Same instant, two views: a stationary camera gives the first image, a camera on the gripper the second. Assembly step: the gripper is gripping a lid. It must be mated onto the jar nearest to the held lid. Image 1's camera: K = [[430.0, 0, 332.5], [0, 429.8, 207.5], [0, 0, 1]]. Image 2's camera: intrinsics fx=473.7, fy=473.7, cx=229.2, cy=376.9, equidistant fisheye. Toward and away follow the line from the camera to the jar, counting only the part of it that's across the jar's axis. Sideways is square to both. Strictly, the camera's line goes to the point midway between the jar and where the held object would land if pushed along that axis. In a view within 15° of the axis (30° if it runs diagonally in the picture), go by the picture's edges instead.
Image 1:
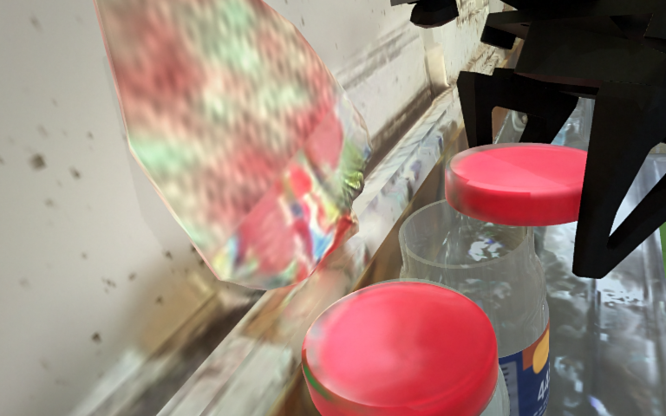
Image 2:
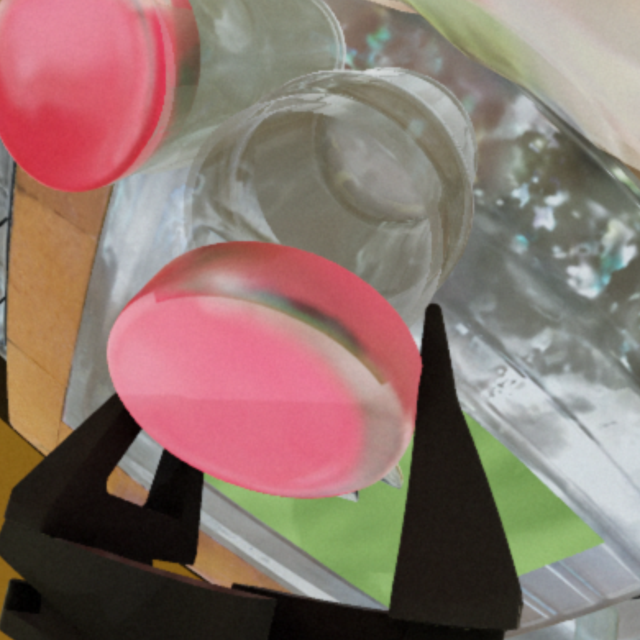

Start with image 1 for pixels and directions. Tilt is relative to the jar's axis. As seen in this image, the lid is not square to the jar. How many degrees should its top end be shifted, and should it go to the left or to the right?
5 degrees, to the left

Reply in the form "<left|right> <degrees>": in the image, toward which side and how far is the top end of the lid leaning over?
right 5

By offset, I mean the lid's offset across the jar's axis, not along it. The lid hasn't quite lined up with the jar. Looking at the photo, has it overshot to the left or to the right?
It has overshot to the right.

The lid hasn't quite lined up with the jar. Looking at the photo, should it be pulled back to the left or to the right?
It should be pulled back to the left.

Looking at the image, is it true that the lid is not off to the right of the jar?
No

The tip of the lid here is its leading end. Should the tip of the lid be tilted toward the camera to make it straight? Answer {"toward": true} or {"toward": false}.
{"toward": false}

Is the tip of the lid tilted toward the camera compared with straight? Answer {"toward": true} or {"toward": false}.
{"toward": true}
